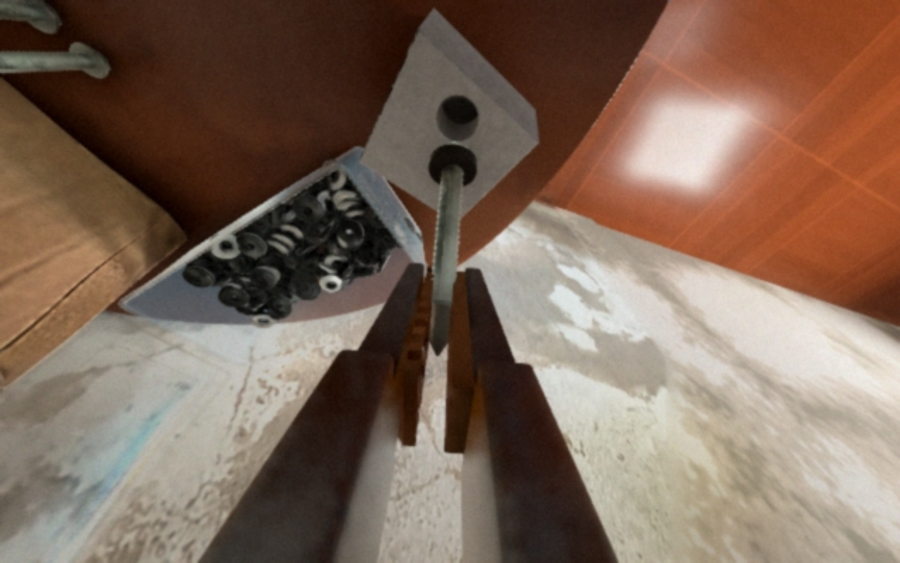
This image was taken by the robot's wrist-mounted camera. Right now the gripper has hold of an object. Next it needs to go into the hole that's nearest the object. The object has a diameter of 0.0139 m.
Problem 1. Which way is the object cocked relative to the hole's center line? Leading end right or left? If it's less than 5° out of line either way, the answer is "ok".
left
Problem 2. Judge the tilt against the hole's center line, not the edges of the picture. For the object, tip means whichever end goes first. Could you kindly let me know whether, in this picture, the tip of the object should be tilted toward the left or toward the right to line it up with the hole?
The tip should be tilted toward the right.
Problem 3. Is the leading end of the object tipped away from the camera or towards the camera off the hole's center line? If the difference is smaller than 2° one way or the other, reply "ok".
towards
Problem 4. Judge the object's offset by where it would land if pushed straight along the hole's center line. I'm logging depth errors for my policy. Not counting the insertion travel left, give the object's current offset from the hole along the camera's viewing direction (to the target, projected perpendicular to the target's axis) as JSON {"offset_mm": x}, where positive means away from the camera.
{"offset_mm": -3}
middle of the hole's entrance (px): (457, 119)
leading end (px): (454, 153)
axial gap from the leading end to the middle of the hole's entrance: 27 mm
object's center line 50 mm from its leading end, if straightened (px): (420, 298)
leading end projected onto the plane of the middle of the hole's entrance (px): (463, 111)
